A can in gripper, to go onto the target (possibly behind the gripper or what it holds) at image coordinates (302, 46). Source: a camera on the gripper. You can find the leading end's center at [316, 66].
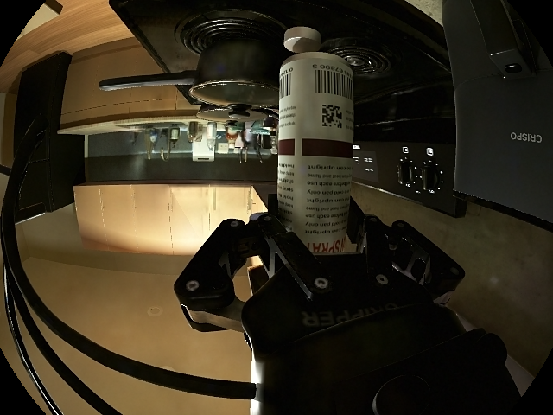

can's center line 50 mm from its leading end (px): [316, 130]
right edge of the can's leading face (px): [349, 68]
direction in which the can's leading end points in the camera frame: [0.02, -0.97, -0.24]
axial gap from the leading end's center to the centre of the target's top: 11.2 mm
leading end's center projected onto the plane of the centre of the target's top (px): [316, 53]
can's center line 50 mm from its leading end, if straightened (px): [312, 129]
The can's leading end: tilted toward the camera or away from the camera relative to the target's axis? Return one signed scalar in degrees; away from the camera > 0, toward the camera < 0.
0
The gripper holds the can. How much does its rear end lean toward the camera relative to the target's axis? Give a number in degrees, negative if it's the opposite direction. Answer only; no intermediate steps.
0
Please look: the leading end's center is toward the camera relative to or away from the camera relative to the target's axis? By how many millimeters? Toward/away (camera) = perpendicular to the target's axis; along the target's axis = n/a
away, 10.4 mm
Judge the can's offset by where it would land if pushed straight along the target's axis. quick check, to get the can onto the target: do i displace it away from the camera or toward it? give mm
toward the camera, 10.4 mm
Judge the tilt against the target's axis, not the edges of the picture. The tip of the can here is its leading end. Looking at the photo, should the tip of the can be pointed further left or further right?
It should be pointed further right.
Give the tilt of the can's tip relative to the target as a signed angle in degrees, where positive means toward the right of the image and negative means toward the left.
-3°
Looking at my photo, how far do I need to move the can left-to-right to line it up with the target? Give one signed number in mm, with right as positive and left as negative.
-10.5 mm
